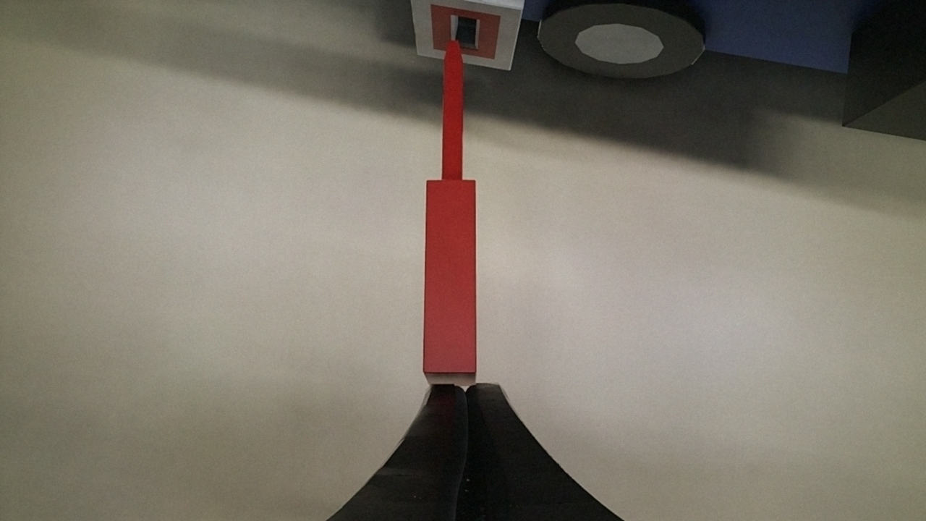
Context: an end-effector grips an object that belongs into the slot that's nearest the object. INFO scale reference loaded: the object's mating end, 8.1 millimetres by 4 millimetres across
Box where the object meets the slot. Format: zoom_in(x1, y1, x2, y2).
zoom_in(340, 0, 570, 230)
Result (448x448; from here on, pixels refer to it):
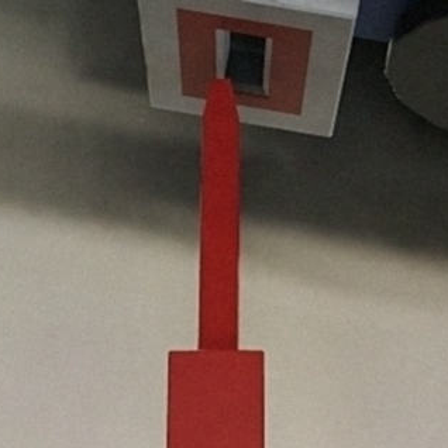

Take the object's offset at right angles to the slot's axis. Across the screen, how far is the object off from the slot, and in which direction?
2 mm to the left

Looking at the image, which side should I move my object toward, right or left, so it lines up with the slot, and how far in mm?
Right, 2 mm

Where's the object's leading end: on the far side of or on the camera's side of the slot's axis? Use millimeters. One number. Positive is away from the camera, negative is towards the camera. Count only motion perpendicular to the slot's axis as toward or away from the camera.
4

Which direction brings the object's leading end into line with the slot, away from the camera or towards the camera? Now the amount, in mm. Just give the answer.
towards, 4 mm

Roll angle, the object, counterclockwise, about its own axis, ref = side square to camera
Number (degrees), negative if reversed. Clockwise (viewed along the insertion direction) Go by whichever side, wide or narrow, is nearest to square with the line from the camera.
1

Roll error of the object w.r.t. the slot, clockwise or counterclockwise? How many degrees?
counterclockwise, 3 degrees

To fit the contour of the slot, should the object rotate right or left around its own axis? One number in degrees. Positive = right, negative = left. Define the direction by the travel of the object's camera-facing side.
3

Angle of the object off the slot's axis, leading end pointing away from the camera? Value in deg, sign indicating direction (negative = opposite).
12

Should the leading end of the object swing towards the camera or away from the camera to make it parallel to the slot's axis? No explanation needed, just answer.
towards

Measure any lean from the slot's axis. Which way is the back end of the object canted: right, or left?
It's canted right.

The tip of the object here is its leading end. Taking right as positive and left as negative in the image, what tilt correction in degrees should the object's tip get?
9°
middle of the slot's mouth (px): (242, 64)
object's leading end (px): (221, 92)
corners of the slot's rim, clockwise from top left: (220, 31), (268, 40), (263, 93), (219, 85)
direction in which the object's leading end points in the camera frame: [0.00, -0.96, 0.30]
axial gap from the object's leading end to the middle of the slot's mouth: 2 mm
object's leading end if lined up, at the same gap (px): (239, 81)
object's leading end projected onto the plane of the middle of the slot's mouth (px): (224, 75)
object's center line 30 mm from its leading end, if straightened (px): (172, 354)
